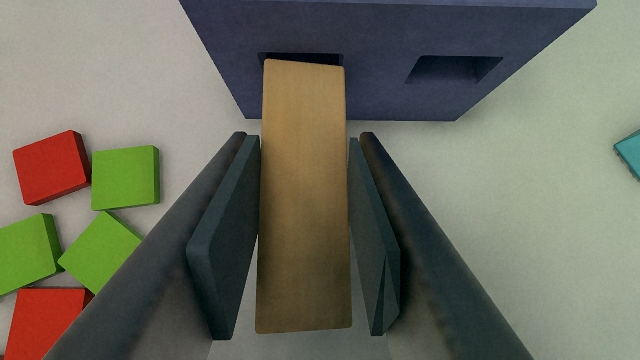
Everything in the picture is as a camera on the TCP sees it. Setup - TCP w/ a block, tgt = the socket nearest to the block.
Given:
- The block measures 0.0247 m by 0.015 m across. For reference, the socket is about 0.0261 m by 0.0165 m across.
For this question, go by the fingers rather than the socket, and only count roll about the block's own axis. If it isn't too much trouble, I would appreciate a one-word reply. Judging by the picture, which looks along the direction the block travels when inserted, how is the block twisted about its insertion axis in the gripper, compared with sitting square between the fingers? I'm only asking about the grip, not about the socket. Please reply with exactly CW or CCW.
CW
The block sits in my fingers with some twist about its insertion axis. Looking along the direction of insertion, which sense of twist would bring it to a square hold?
Counterclockwise
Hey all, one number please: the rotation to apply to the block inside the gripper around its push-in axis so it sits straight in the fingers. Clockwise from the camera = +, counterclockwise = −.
-9°
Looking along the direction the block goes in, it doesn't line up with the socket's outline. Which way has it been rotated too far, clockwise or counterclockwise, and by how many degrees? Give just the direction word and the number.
clockwise 9
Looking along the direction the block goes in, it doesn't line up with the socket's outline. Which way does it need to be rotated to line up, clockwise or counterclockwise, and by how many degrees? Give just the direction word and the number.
counterclockwise 9
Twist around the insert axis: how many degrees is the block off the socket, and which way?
9°, clockwise
